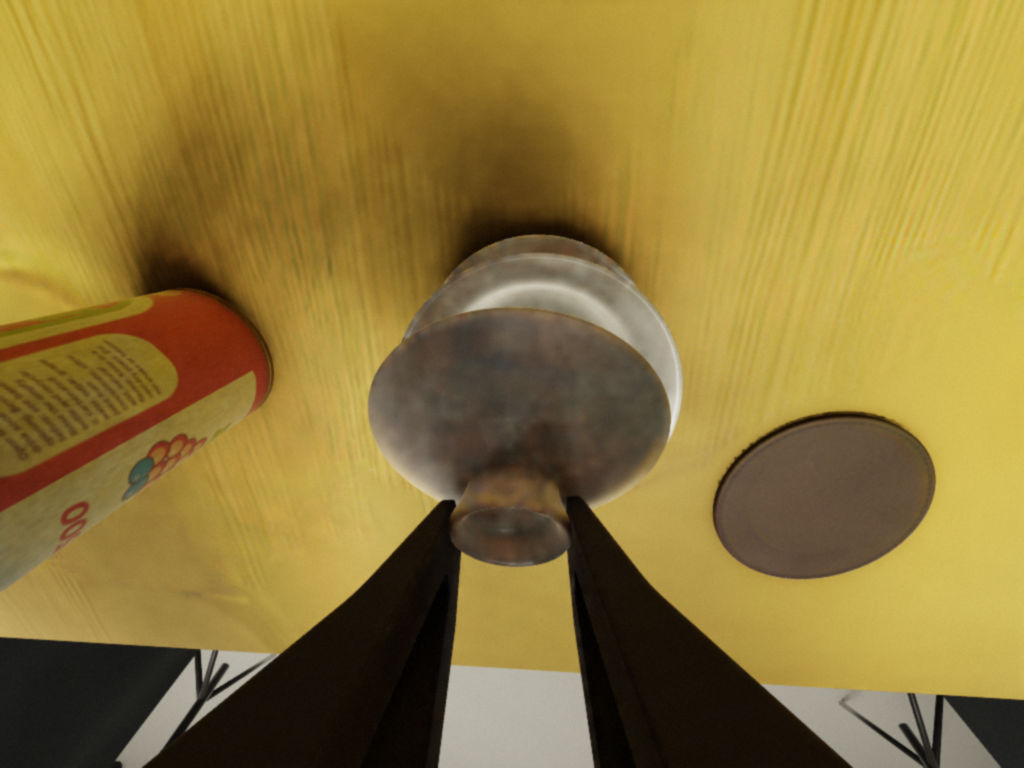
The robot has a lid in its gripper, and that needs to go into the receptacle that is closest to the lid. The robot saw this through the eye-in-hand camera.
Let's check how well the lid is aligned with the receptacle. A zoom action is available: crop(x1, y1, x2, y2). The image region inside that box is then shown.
crop(220, 90, 780, 650)
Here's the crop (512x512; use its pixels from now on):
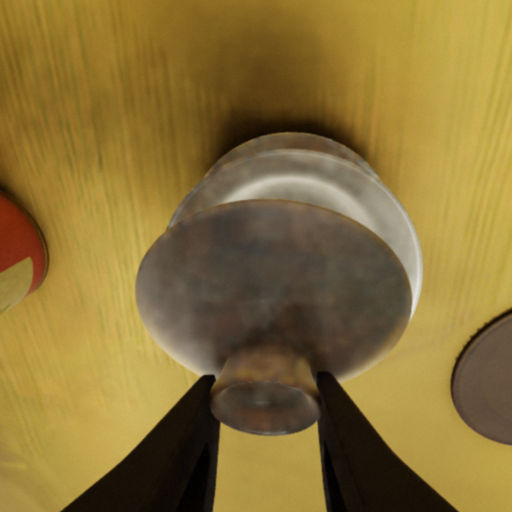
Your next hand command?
Tilt the lid's tail end 17 deg towards the camera, pivoting on its leading end. Move the lid 4.5 mm right and 1.6 mm away from the camera. Then push it straight in.
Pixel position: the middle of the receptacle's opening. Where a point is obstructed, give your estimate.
(288, 285)
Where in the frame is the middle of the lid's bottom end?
(271, 313)
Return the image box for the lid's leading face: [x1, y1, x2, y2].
[137, 196, 410, 386]
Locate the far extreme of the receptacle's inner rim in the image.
(280, 382)
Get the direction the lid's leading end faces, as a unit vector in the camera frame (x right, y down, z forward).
[0.06, -0.66, 0.75]
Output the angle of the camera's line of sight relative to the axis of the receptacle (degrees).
26
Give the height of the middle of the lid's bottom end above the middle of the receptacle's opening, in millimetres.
22.3
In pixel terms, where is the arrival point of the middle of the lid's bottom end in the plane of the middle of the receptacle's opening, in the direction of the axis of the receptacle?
(275, 279)
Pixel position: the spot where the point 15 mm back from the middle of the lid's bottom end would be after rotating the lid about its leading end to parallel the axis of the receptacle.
(267, 345)
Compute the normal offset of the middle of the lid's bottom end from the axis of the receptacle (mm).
4.8
